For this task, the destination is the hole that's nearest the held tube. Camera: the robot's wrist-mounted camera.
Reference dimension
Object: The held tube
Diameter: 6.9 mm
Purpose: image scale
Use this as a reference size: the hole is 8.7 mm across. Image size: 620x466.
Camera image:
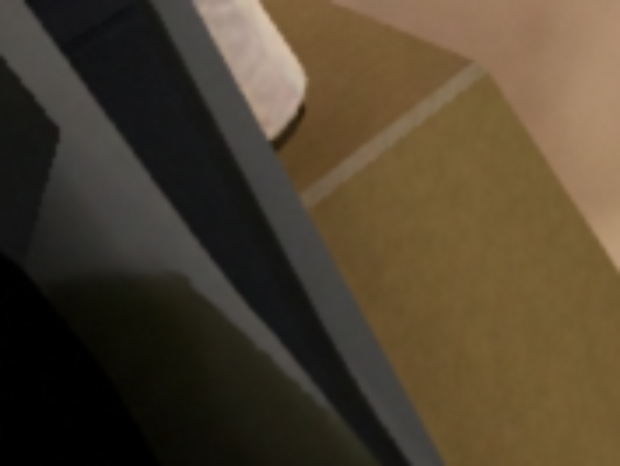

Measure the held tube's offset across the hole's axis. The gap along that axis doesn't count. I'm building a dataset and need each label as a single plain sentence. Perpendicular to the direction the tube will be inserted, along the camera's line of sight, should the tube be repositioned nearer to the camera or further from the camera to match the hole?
It should be repositioned further from the camera.
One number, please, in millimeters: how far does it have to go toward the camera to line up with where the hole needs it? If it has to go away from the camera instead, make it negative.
-3.1 mm
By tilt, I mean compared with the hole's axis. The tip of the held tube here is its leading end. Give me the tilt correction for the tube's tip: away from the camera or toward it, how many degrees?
Toward the camera, 5°
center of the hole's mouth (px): [219, 158]
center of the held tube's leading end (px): [241, 127]
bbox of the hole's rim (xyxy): [134, 96, 304, 223]
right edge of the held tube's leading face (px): [311, 79]
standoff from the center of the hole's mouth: 1.5 mm
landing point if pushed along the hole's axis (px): [261, 157]
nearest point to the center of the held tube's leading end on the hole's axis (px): [199, 129]
